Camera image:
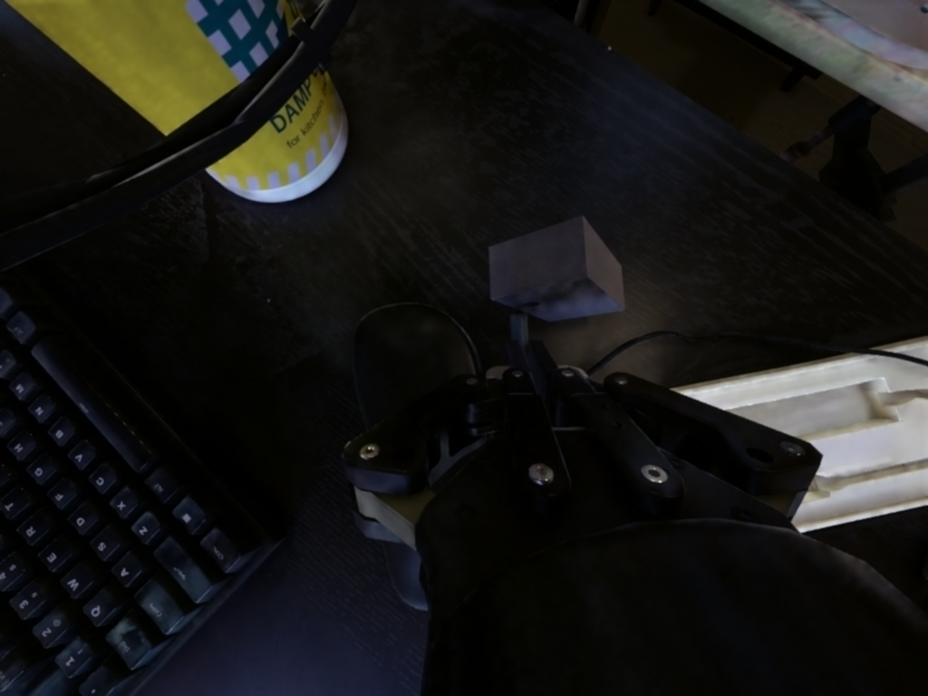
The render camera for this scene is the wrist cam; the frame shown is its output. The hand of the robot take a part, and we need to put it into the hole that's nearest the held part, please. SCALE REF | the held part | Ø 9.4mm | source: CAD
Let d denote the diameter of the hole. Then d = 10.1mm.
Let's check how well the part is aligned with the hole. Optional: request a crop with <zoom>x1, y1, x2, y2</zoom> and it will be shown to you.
<zoom>460, 260, 560, 360</zoom>
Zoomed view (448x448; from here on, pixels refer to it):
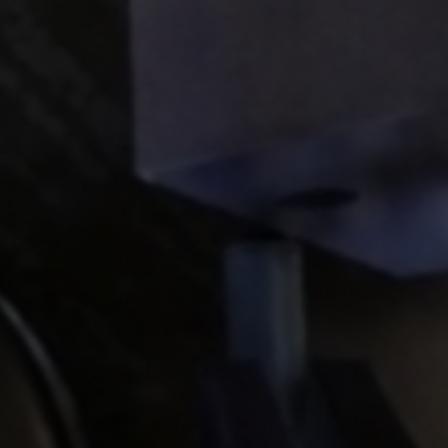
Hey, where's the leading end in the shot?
[260, 234]
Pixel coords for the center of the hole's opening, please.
[317, 199]
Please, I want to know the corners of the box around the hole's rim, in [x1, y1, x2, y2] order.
[275, 188, 359, 210]
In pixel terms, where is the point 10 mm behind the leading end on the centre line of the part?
[265, 313]
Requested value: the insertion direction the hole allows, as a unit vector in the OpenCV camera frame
[-0.02, -0.99, 0.13]
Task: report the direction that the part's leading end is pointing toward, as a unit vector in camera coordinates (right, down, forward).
[-0.03, -0.99, 0.11]
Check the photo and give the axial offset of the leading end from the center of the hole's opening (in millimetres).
3.0 mm
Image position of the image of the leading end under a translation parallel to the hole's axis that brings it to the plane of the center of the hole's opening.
[259, 210]
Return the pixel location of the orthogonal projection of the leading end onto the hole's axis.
[318, 223]
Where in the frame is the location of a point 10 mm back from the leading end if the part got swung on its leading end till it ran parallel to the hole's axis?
[264, 313]
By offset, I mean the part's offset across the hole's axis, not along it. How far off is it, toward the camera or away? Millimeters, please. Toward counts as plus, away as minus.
-3.2 mm
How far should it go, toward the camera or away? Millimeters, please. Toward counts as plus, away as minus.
+3.2 mm
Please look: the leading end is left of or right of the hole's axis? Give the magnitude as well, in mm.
left, 7.0 mm
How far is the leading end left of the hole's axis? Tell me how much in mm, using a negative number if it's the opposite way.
7.0
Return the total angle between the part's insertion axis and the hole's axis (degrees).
1°
